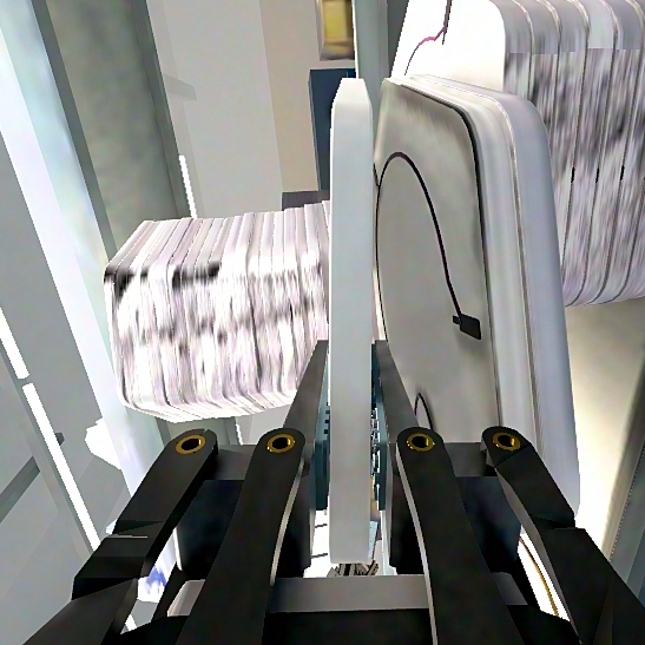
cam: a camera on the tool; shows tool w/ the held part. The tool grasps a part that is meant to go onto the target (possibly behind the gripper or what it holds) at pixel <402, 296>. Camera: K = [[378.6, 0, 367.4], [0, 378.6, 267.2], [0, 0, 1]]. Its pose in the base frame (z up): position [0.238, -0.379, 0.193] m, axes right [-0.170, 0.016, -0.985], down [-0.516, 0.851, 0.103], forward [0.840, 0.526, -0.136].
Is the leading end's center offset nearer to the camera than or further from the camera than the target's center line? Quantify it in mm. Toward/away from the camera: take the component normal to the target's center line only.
Unclear from this view: probably between 6.0 mm nearer and 9.0 mm further. I'd look again from closer, or from another side.
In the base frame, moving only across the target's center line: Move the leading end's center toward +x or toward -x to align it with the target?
+x
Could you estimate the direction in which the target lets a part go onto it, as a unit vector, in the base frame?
[0.00, 0.00, -1.00]
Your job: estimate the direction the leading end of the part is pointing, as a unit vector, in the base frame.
[-0.14, 0.05, -0.99]
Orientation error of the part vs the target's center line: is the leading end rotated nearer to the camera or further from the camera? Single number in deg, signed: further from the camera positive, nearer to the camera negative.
-5
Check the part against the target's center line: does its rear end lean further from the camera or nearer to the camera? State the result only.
Further
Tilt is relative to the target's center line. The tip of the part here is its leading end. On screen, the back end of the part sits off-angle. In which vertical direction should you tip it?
Down
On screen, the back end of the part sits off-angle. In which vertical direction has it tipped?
Up
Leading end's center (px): (361, 302)
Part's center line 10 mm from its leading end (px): (345, 302)
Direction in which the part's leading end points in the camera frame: [1.00, 0.01, 0.04]
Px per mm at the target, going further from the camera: 0.3
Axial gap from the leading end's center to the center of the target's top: 26.2 mm
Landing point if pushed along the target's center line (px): (403, 297)
